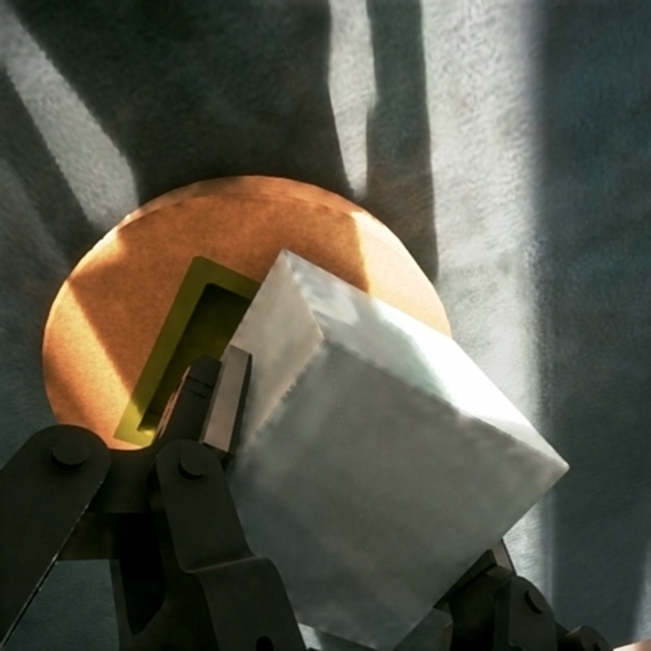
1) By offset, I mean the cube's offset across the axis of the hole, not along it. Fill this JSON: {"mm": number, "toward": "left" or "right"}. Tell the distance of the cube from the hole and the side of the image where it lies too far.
{"mm": 23.8, "toward": "right"}
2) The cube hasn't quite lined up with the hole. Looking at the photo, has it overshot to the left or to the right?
It has overshot to the right.
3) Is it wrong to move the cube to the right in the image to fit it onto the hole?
Yes
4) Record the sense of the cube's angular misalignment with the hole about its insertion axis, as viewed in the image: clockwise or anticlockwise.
clockwise
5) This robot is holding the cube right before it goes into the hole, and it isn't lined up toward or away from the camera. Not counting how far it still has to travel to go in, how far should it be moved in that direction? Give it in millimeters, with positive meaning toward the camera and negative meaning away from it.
-17.3 mm
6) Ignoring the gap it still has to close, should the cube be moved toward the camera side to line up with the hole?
No
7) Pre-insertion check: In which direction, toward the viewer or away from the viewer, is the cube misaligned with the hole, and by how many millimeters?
Toward the viewer, 17.3 mm
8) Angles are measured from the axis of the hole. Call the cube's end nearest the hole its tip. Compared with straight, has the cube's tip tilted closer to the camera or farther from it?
Farther from the camera.
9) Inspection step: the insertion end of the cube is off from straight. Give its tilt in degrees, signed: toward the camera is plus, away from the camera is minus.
-6°
